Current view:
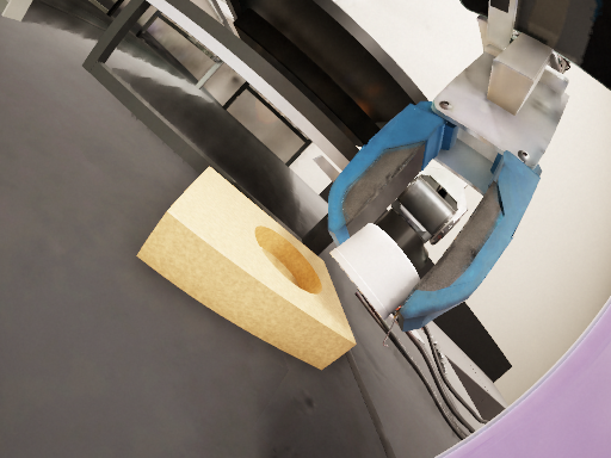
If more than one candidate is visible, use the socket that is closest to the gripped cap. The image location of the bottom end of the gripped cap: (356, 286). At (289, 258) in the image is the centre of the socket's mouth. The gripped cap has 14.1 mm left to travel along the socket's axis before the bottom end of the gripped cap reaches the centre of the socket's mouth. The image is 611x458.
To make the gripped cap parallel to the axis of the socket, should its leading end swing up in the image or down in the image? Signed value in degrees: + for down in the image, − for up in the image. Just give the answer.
5

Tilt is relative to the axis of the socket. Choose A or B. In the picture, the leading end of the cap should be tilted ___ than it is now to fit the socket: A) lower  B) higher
A

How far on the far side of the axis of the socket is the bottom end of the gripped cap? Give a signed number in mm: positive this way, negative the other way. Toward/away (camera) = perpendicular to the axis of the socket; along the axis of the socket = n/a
1.7

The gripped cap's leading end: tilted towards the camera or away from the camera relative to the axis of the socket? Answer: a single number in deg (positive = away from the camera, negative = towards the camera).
-12

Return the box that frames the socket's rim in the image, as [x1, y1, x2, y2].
[254, 225, 322, 294]

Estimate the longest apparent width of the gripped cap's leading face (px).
87 px

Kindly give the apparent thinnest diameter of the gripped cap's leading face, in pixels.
1 px

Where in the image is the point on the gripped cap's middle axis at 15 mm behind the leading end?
(381, 266)

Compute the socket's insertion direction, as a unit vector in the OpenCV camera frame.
[-0.70, 0.69, 0.19]

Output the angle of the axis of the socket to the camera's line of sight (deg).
72°

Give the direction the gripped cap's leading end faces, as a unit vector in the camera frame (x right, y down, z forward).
[-0.78, 0.62, 0.00]

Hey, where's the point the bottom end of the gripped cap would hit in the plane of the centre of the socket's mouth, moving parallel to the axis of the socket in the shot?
(334, 305)

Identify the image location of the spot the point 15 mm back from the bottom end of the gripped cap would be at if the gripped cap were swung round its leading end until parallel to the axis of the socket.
(380, 265)
